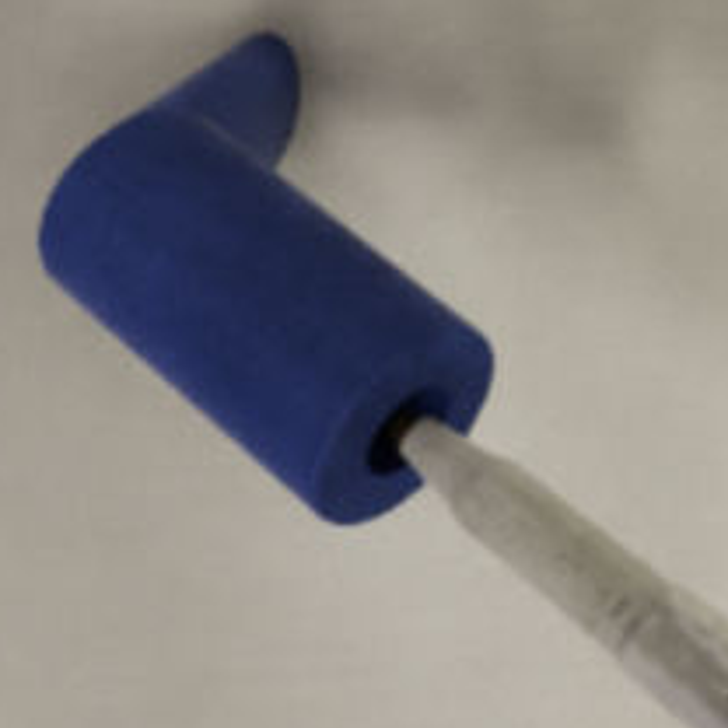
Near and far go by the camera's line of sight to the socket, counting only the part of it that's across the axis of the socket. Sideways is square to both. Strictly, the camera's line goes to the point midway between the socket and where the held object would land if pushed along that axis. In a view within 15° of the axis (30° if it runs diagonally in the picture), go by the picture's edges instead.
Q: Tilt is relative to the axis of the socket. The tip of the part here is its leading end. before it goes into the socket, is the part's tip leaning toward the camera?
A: yes
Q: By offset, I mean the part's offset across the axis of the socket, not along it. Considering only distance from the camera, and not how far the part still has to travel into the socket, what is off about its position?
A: It is too close to the camera
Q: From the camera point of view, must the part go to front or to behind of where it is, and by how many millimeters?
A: To behind, 5.6 mm
